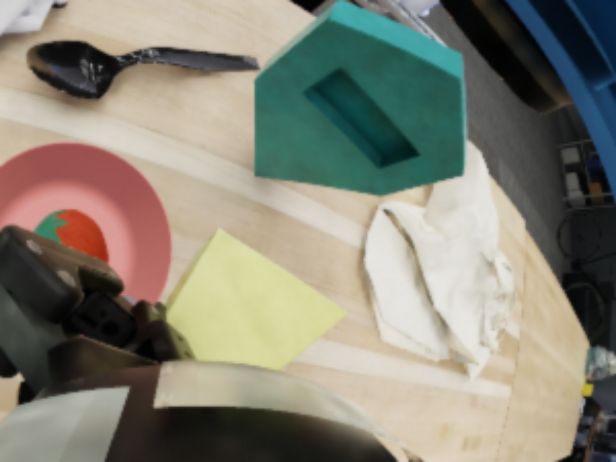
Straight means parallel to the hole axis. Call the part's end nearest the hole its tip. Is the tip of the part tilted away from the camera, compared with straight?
Yes
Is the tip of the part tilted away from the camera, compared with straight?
Yes
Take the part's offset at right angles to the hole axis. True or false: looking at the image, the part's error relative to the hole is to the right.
False
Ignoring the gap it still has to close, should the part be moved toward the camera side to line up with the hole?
Yes
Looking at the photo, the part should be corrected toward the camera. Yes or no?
Yes
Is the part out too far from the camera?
Yes
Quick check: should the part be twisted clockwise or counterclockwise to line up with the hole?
clockwise
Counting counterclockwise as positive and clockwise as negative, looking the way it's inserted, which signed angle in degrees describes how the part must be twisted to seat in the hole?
-11°
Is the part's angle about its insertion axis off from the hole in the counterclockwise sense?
Yes.
